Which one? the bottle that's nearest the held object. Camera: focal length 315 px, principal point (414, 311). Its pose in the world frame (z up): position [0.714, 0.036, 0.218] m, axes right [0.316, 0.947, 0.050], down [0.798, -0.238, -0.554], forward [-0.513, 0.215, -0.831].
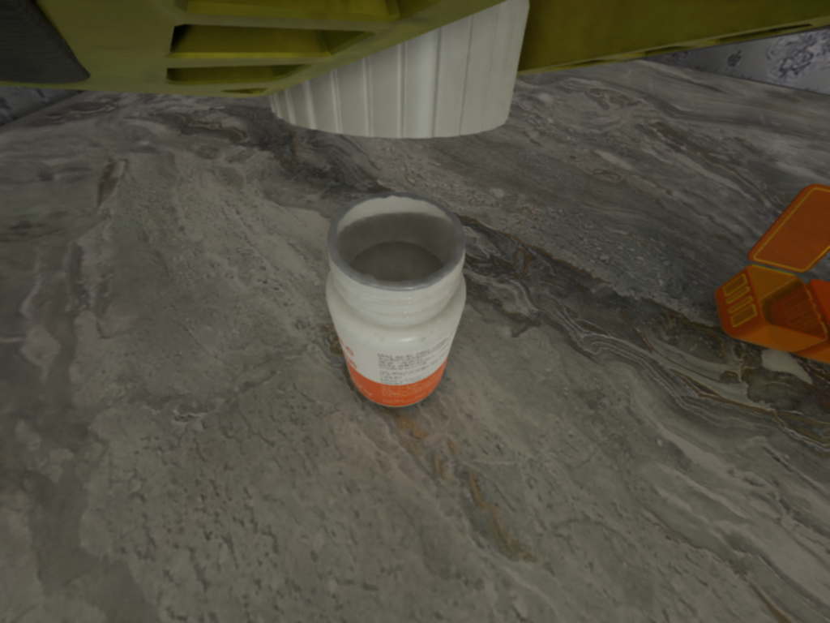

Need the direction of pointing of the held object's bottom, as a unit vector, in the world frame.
[0.23, -0.07, -0.97]
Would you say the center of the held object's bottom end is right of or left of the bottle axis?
Left
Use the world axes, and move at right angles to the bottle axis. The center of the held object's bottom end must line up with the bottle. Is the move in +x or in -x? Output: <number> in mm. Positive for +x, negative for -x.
1.9
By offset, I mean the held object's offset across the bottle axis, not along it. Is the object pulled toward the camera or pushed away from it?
pushed
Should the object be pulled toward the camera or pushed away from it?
pulled
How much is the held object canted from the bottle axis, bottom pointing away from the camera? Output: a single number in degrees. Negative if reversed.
-14
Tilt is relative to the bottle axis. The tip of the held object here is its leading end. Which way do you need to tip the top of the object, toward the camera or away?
toward
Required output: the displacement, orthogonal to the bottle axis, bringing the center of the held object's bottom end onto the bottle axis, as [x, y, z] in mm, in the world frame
[1.9, 0.4, 0.0]
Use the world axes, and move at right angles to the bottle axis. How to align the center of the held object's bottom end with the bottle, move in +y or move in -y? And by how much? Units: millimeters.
+y, 0.4 mm
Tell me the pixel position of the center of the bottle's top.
(397, 233)
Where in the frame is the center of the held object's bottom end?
(392, 108)
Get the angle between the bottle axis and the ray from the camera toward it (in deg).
47 degrees
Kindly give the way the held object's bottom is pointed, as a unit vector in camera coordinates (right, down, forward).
[-0.04, 0.74, 0.67]
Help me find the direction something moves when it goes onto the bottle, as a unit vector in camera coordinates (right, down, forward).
[-0.05, 0.55, 0.83]
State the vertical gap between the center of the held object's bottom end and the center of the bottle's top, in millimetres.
28.7 mm
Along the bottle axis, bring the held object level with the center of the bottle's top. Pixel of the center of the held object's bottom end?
(393, 229)
